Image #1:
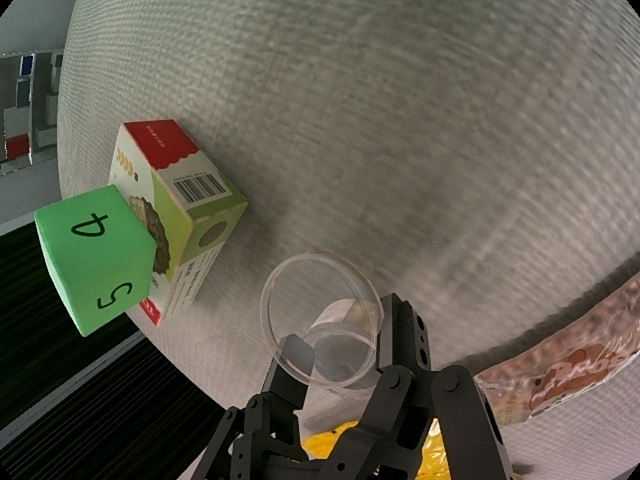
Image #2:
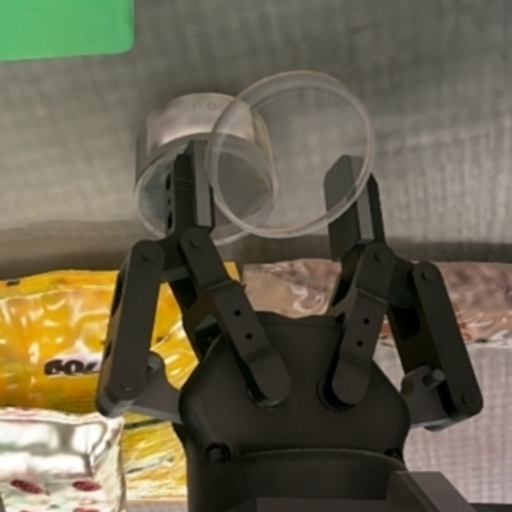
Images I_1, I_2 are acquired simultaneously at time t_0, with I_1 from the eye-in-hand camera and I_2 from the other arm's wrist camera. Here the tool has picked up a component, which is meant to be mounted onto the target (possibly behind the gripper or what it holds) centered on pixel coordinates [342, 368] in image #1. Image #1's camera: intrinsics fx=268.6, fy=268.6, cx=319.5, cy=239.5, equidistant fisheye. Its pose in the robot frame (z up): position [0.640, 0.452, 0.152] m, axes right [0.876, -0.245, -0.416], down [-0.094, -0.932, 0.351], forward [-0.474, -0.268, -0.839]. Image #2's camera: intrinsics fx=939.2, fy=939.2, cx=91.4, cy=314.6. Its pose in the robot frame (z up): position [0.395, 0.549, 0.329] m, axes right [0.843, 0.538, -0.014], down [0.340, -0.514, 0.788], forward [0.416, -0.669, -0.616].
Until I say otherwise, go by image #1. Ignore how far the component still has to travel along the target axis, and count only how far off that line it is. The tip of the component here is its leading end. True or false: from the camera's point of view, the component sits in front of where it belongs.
True
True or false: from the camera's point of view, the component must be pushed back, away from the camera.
True
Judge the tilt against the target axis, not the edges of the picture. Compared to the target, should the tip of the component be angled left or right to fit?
Left.
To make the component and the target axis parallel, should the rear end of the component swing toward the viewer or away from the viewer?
Away
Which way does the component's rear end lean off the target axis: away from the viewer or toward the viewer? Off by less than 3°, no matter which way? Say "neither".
Toward
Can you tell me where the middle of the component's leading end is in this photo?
(319, 321)
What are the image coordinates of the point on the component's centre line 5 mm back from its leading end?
(312, 323)
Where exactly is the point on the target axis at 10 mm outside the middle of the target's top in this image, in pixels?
(335, 381)
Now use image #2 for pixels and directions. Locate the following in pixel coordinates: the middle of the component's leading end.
(287, 154)
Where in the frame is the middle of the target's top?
(205, 198)
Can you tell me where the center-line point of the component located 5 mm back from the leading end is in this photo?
(291, 159)
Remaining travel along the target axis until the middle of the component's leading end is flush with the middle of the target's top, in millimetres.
12 mm
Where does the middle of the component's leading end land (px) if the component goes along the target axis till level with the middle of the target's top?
(283, 133)
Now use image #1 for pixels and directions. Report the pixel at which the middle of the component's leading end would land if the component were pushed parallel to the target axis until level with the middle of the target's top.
(329, 306)
